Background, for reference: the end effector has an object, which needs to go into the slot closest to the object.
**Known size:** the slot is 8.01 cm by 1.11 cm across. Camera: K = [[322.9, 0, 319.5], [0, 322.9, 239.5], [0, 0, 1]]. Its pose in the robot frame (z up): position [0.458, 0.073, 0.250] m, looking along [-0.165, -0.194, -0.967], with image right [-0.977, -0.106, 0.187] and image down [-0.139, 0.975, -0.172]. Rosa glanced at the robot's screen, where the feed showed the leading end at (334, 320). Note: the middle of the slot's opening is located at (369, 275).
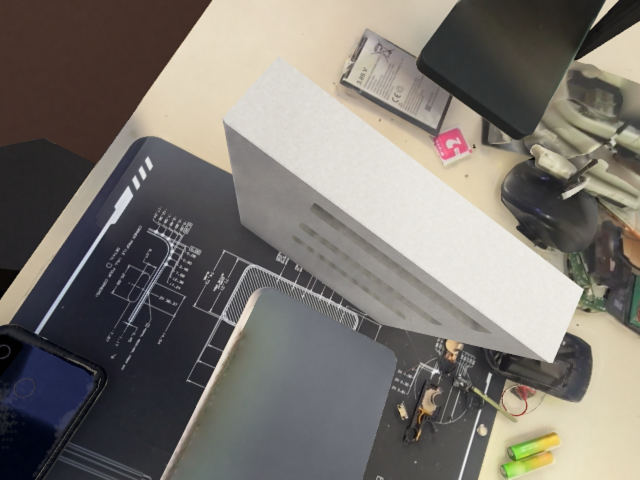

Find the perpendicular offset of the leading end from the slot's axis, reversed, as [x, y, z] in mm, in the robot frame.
[-2.0, 1.1, 2.3]
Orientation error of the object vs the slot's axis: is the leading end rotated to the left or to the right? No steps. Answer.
Left
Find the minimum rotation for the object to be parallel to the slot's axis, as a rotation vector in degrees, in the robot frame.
[-6, 3, -10]
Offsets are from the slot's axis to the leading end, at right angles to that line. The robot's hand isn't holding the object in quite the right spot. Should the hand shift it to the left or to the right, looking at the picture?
It should shift it to the right.
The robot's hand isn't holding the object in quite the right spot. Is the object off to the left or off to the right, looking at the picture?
It's off to the left.
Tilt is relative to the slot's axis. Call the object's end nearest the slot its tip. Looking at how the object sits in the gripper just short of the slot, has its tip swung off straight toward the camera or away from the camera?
Its tip has swung 4° away from the camera.
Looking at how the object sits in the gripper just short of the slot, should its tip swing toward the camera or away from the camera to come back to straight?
Its tip should swing 4° toward the camera.
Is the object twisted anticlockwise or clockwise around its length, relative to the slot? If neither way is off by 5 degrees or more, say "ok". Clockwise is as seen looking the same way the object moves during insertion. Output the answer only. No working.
Clockwise
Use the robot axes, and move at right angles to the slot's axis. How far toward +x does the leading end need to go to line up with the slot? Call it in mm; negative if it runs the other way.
-2
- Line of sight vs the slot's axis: 76 degrees
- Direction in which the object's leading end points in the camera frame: [0.38, -0.85, 0.35]
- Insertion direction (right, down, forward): [0.56, -0.79, 0.25]
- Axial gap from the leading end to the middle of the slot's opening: 26 mm
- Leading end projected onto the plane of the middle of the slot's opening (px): (364, 273)
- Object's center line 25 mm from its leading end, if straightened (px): (302, 370)
